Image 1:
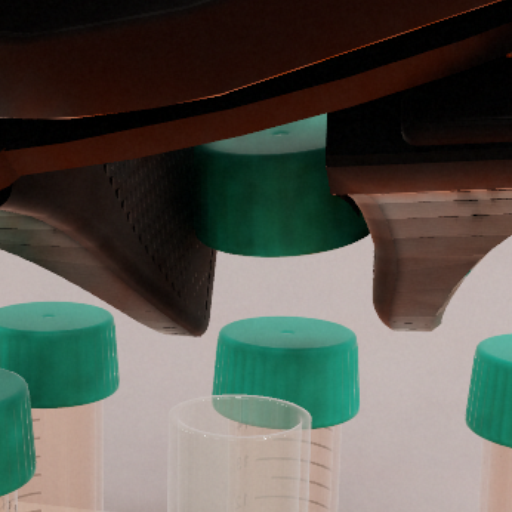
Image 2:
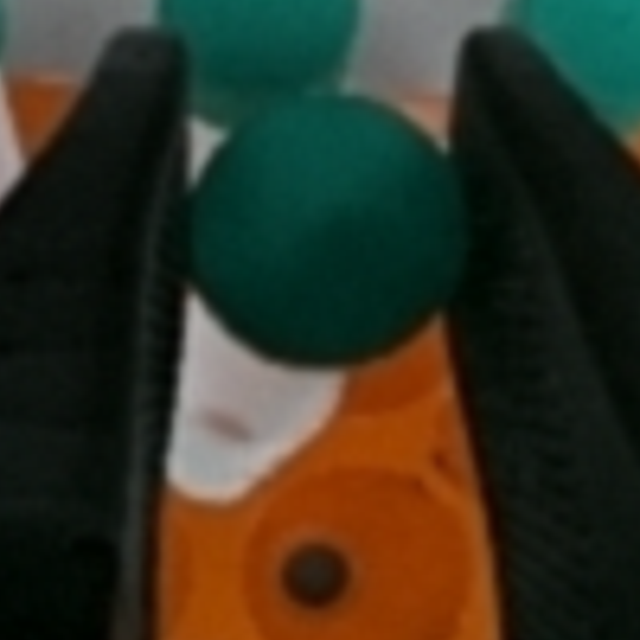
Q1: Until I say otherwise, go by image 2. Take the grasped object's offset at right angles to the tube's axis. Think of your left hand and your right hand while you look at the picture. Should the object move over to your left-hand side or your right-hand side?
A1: It should move over to the left-hand side.
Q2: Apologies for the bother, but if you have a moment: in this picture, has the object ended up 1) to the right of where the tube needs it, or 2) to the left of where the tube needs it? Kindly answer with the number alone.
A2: 1
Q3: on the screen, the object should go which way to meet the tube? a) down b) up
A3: a
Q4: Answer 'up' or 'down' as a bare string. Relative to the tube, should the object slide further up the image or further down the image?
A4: down
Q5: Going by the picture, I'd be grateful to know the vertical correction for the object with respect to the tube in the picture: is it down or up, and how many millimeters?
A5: Down, 7.0 mm
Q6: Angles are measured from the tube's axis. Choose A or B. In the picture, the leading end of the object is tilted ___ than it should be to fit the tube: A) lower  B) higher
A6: B
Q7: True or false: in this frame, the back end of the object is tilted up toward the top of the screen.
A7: False
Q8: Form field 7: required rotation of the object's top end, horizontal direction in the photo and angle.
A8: Right, 4°
